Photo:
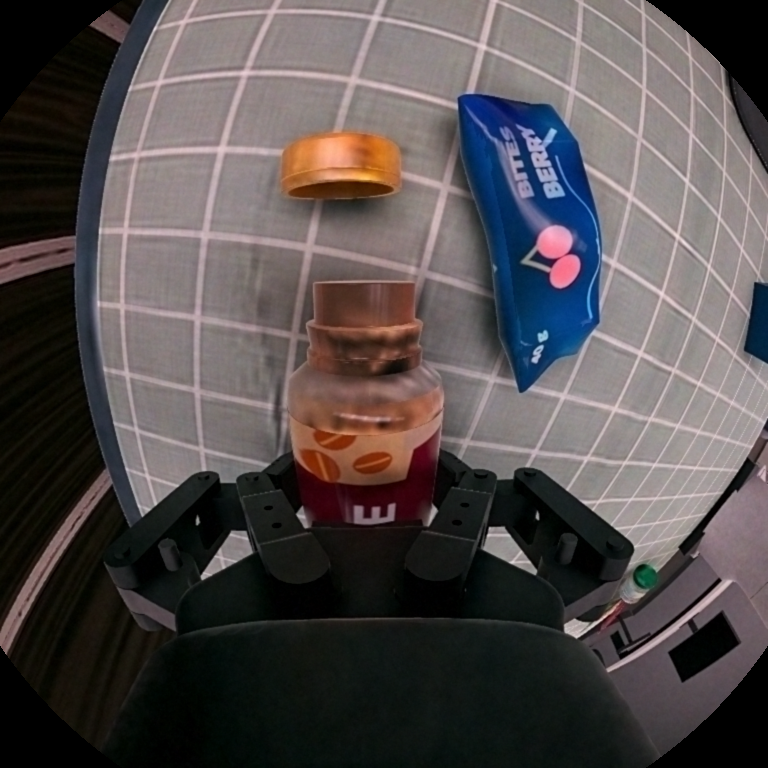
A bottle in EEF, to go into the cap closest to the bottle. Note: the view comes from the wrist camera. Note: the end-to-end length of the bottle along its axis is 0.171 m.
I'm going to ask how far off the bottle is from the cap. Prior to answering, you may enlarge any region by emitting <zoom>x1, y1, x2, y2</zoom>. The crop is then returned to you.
<zoom>170, 0, 640, 470</zoom>
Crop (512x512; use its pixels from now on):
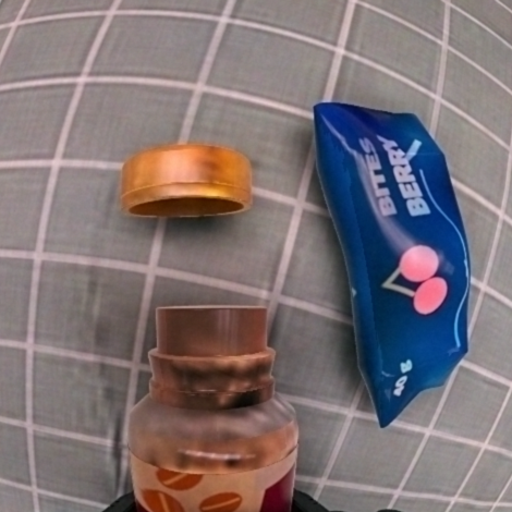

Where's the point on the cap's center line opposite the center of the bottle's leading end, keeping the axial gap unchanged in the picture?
[188, 306]

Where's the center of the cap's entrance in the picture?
[186, 208]

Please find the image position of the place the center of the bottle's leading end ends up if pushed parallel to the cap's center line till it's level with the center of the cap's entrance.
[210, 206]

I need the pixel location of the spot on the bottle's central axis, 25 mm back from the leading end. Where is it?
[212, 388]

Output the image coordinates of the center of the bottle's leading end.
[211, 306]

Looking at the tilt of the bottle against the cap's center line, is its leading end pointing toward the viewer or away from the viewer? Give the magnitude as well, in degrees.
away, 5°

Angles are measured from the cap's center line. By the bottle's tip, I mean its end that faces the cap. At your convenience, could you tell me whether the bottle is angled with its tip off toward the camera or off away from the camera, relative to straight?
Away

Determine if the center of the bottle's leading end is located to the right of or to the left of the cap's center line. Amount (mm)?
right, 6.9 mm

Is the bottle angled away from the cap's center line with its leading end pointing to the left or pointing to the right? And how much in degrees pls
right, 1°

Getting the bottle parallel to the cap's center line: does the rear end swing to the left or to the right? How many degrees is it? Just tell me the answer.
right, 1°

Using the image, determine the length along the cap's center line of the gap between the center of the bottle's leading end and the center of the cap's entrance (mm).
30.0 mm
